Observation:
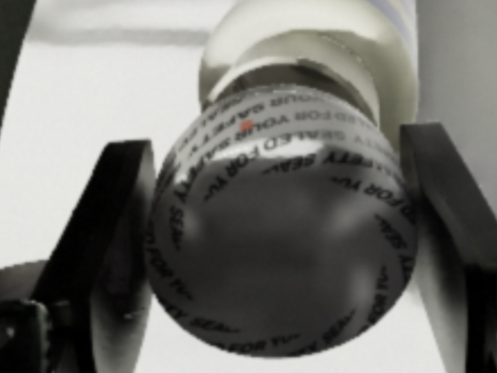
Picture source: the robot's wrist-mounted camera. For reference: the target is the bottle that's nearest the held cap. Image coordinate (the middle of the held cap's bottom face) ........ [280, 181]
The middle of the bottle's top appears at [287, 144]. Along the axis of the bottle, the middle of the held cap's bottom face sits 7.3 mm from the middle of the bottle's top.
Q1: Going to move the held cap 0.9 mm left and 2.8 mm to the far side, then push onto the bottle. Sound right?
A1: Not yet. That move goes the wrong way. Tilt the held cap's tail end 13° left and 3° to the near side, pivoting on its leading end. Move the held cap 0.9 mm left and 2.8 mm to the near side. Then slide it straight on.
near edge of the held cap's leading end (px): [313, 86]
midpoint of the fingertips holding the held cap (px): [280, 177]
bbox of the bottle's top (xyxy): [197, 56, 380, 226]
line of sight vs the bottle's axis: 30°
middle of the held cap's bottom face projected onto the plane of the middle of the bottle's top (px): [287, 159]
